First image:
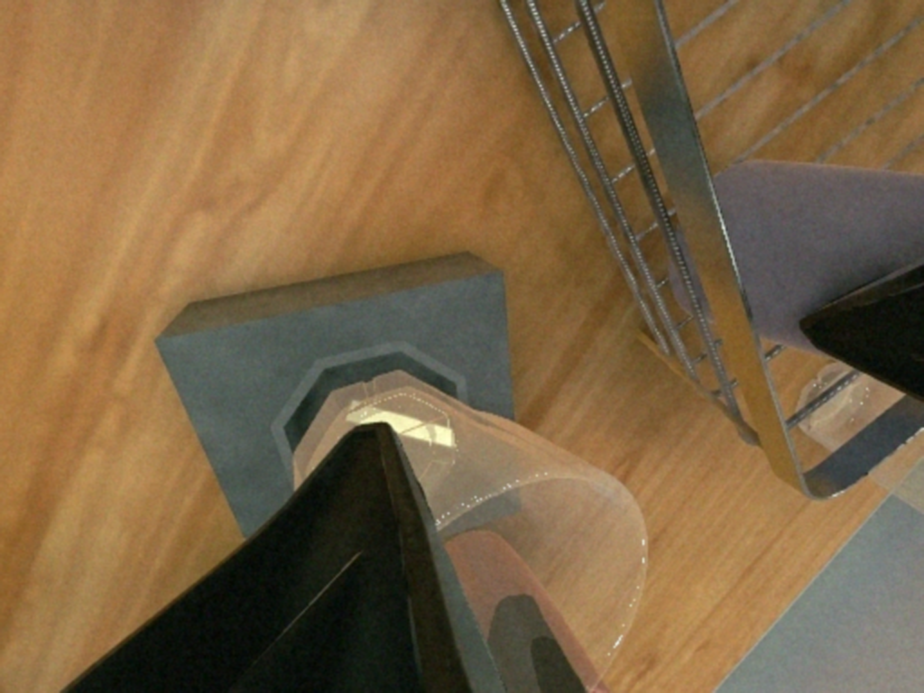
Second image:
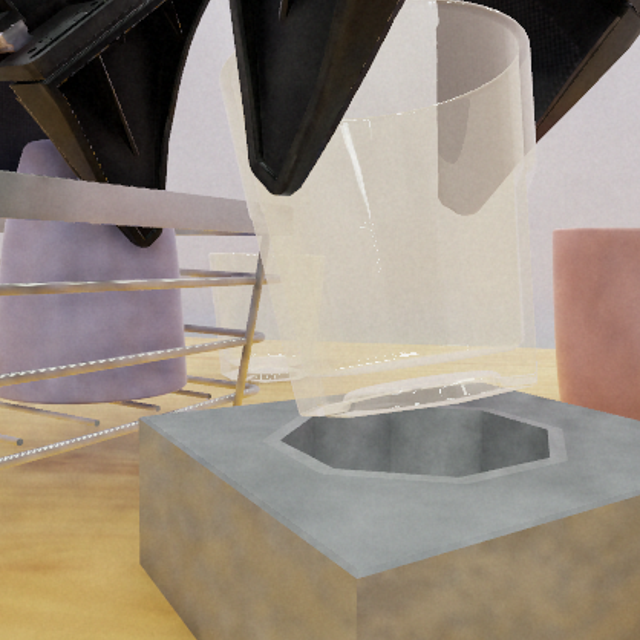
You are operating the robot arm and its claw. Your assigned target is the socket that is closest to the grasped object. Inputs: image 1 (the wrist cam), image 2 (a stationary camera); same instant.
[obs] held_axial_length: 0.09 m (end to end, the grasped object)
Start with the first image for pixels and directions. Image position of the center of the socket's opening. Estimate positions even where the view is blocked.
(380, 433)
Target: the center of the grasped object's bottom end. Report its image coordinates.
(383, 450)
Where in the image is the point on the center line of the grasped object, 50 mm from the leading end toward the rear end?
(435, 529)
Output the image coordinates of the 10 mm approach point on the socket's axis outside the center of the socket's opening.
(383, 447)
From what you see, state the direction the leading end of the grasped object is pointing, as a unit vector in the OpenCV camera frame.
[-0.46, -0.26, 0.85]
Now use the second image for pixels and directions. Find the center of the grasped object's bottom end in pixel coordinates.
(423, 395)
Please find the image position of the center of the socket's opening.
(420, 434)
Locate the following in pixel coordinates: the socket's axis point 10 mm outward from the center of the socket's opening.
(421, 398)
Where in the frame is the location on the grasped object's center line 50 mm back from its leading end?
(397, 214)
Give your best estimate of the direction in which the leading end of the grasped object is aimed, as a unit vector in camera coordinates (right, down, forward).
[0.14, 0.99, -0.02]
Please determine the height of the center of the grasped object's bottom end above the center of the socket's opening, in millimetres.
11 mm
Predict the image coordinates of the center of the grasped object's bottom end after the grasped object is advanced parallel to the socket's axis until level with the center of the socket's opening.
(422, 434)
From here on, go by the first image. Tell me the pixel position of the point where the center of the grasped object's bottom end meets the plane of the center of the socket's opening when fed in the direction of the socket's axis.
(379, 435)
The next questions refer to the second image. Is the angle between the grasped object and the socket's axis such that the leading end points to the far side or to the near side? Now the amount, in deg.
near side, 6°
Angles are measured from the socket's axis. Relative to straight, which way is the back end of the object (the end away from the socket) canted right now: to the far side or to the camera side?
Far side
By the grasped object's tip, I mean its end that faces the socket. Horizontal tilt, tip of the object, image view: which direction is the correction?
Left
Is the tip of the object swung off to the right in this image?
Yes.
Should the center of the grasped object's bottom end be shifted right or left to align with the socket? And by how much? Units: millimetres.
left, 1 mm
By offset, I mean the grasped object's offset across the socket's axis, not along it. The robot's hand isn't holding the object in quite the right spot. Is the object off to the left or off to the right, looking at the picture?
It's off to the right.
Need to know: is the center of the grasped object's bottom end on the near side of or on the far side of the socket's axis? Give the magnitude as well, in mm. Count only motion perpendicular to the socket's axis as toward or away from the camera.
0 mm
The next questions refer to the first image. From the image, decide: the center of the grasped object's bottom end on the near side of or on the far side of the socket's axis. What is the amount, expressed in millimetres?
far side, 1 mm
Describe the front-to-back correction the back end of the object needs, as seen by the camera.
Leaning away from the camera
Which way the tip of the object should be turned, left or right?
It should be turned to the right.
